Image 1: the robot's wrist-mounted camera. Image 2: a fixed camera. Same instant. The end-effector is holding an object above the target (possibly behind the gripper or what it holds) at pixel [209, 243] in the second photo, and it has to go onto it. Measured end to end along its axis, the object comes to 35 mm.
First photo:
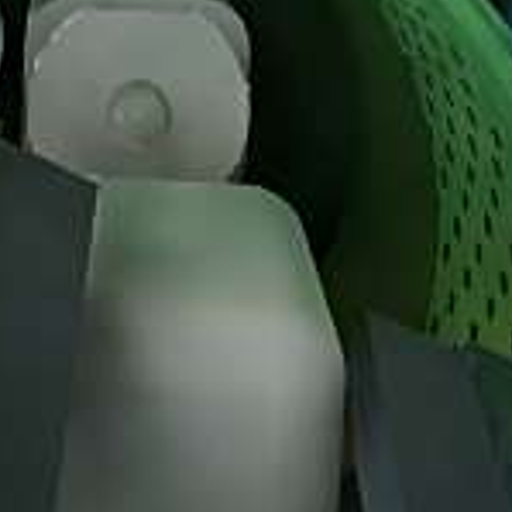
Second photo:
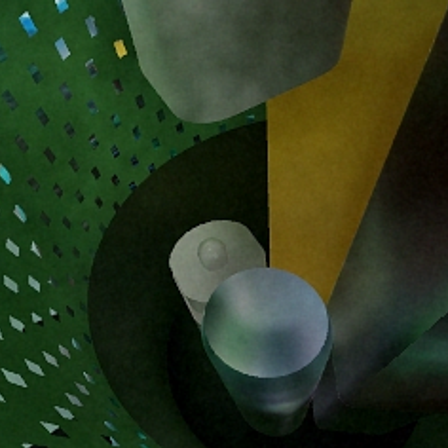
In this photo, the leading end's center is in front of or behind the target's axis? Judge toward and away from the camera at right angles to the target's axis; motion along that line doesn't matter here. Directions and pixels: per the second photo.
Behind

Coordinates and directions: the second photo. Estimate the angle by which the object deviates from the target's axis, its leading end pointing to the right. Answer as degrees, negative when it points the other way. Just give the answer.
-2
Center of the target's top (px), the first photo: x=139, y=120
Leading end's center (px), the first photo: x=162, y=308
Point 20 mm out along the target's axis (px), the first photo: x=146, y=160
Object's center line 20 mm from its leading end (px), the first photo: x=167, y=390
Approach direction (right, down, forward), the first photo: [-0.02, -0.01, 1.00]
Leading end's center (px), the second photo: x=229, y=60
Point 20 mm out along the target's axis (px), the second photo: x=186, y=166
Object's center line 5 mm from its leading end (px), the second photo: x=226, y=13
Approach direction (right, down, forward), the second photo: [0.30, 0.51, 0.81]
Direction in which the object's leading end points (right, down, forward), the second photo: [0.26, 0.51, 0.82]
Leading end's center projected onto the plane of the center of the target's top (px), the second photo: x=248, y=218
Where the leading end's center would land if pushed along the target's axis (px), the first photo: x=148, y=225

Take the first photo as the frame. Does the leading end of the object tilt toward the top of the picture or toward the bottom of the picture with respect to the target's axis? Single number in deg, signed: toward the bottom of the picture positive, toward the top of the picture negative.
-2

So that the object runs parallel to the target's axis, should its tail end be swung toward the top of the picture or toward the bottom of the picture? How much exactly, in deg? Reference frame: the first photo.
2° up

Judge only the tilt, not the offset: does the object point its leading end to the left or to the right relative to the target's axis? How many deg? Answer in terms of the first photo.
1° right
